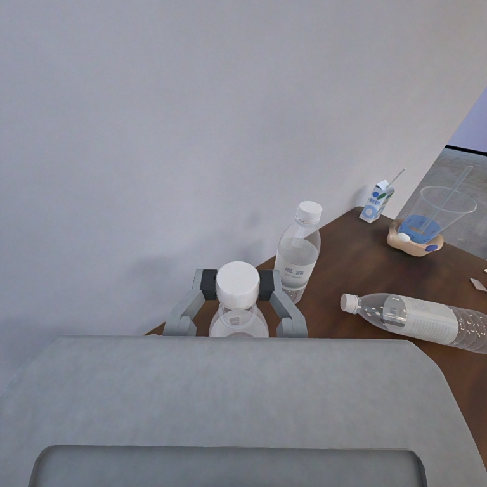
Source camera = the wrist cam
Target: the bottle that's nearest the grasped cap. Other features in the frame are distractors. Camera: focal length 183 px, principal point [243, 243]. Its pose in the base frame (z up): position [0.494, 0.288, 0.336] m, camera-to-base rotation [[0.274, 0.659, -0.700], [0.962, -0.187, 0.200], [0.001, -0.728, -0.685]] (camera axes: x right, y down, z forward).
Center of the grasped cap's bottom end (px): [237, 291]
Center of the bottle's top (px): [237, 309]
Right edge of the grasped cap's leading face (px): [258, 290]
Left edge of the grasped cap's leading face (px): [216, 292]
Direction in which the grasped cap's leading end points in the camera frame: [-0.02, 0.75, 0.66]
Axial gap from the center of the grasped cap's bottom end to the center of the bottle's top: 27 mm
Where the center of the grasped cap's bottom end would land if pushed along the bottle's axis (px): [238, 308]
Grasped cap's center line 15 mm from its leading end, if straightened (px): [237, 279]

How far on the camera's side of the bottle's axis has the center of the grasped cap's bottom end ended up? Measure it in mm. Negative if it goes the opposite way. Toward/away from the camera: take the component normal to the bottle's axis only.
0

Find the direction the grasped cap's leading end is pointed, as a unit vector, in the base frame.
[0.03, -0.03, -1.00]

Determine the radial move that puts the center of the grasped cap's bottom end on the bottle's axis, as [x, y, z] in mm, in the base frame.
[0.0, -0.5, 0.0]
